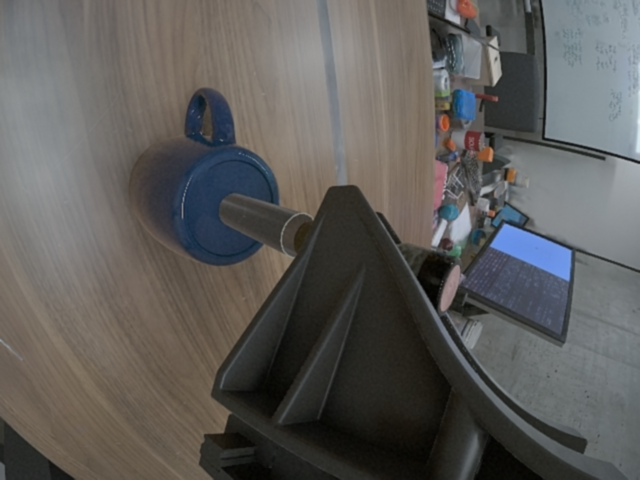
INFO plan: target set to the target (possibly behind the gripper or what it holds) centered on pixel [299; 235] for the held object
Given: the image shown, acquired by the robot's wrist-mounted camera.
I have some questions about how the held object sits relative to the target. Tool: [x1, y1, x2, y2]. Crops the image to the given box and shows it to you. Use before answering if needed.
[230, 180, 330, 280]
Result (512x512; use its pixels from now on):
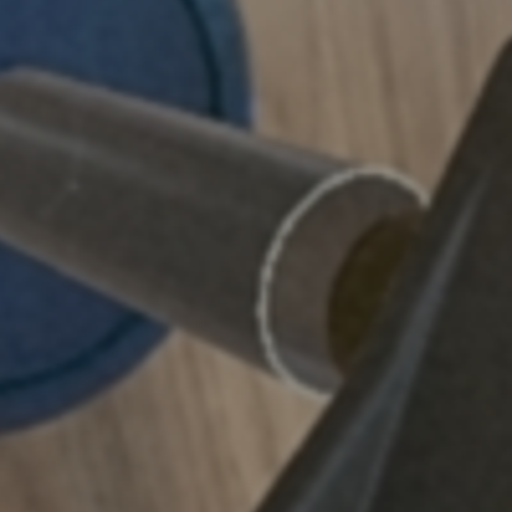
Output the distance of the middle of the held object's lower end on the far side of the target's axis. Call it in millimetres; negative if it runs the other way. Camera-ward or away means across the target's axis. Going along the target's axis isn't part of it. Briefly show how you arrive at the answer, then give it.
Leading end at (398, 304), target at (357, 286)
Gap along the axis ≈ 2.9 mm
Pushed straight in, it lands at (374, 295)
Its miss has a component of 19.6 px to the far side
Scale that way ≈ 9.01 px/mm
Offset = 19.6 / 9.01 = 2.2 mm
So: 2.2
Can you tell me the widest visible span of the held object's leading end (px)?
202 px
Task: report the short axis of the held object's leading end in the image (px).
139 px
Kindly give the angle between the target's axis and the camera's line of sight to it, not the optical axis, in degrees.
44°
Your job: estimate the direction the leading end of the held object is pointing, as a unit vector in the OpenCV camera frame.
[-0.71, -0.24, 0.66]
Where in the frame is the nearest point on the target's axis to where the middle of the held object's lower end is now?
(381, 295)
